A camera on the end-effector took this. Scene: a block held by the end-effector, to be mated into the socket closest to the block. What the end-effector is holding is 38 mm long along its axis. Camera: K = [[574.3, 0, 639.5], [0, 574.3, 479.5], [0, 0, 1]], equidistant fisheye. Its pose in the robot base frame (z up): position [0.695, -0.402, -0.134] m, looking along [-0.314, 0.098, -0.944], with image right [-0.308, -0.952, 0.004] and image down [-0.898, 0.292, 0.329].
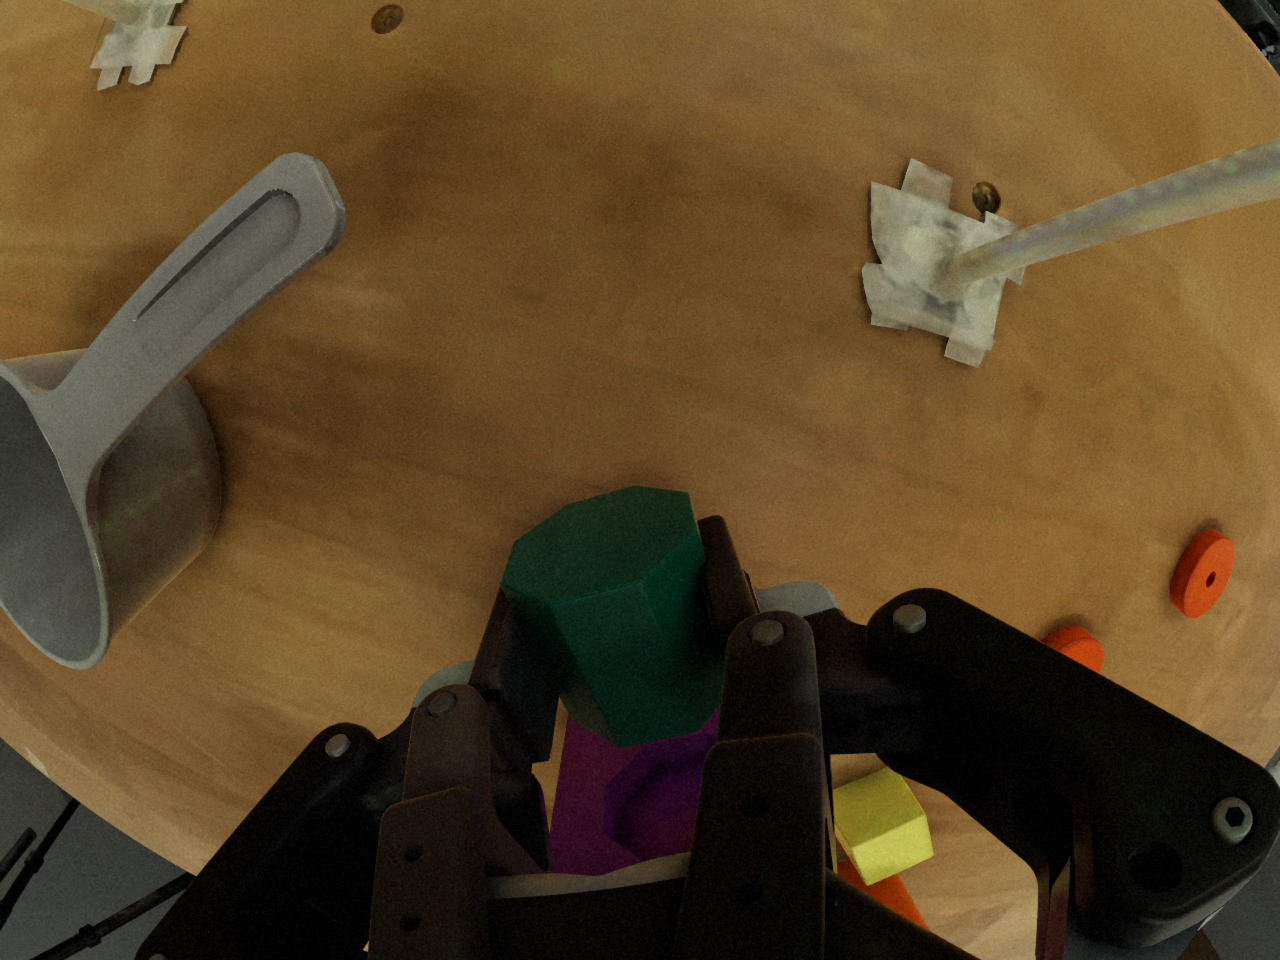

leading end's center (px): (654, 678)
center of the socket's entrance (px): (680, 793)
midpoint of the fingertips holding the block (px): (624, 580)
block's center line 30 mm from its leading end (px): (611, 569)
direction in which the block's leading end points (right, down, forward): [0.29, 0.88, 0.39]
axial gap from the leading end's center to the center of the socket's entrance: 29 mm
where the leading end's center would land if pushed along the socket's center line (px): (689, 762)
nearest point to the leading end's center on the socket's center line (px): (642, 710)
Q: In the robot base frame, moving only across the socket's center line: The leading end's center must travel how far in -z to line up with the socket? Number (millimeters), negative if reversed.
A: -10
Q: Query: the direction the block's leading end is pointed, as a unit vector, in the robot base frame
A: [-1.00, 0.02, -0.08]
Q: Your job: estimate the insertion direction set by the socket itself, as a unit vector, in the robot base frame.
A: [-1.00, 0.00, 0.00]
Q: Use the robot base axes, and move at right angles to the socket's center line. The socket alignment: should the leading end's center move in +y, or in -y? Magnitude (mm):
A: +y, 3 mm
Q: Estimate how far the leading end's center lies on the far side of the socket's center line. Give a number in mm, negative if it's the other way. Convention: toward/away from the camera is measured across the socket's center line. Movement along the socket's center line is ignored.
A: +9
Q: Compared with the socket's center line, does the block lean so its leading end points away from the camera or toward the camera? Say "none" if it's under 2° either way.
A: away
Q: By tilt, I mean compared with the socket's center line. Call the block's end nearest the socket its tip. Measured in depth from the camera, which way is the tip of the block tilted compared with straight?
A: Away from the camera
